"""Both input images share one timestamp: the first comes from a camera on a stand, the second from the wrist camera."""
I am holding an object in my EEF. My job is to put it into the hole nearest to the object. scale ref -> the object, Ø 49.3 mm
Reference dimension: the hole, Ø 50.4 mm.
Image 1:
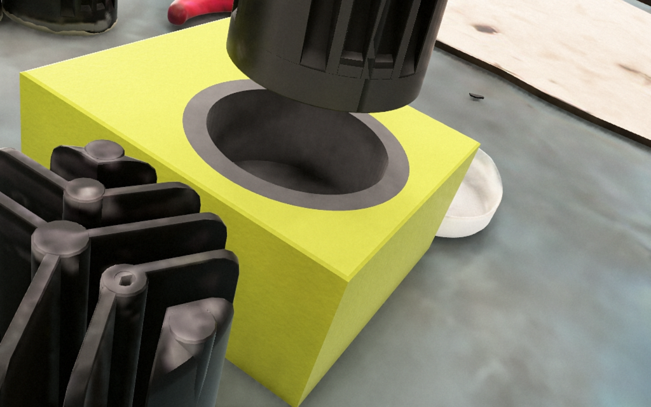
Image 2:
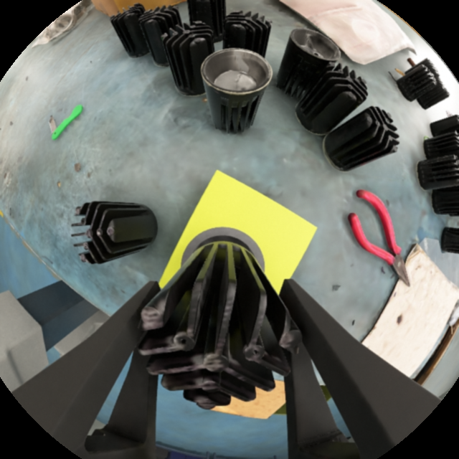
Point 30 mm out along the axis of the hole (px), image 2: (222, 283)
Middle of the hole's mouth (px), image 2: (222, 269)
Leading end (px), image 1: (325, 62)
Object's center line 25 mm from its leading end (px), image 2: (221, 295)
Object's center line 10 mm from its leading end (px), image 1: (334, 24)
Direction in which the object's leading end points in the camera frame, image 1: [-0.22, 0.78, 0.59]
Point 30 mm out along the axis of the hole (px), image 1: (330, 33)
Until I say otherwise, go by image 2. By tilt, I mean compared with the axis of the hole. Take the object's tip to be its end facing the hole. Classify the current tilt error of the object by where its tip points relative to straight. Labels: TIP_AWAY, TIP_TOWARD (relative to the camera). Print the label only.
TIP_AWAY
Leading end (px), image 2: (222, 280)
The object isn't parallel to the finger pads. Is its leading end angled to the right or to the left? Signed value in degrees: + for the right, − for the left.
0
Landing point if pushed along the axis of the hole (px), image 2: (222, 270)
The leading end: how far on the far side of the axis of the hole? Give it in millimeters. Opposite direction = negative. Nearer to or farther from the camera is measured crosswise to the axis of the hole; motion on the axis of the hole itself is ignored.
0.9
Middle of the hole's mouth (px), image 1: (300, 136)
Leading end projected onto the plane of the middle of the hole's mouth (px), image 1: (303, 137)
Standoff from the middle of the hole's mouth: 22.4 mm
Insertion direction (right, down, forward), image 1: [-0.27, 0.77, 0.58]
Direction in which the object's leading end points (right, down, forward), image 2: [-0.02, -0.02, 1.00]
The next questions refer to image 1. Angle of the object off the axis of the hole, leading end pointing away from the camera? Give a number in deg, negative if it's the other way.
0
